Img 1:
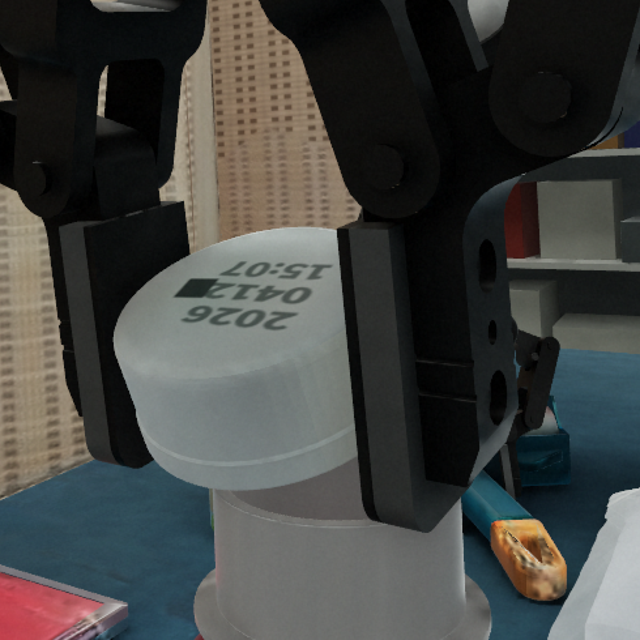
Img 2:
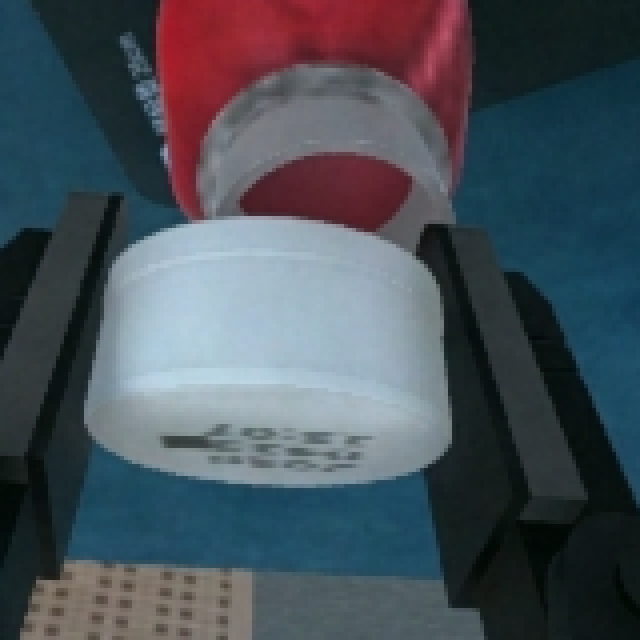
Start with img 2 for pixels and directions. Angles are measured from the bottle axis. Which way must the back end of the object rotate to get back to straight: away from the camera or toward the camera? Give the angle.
Toward the camera, 24°

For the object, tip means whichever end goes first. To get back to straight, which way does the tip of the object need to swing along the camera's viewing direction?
Away from the camera

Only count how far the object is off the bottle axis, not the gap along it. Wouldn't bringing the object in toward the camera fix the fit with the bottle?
No

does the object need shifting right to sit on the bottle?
yes

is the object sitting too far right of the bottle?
no

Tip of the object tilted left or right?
Right
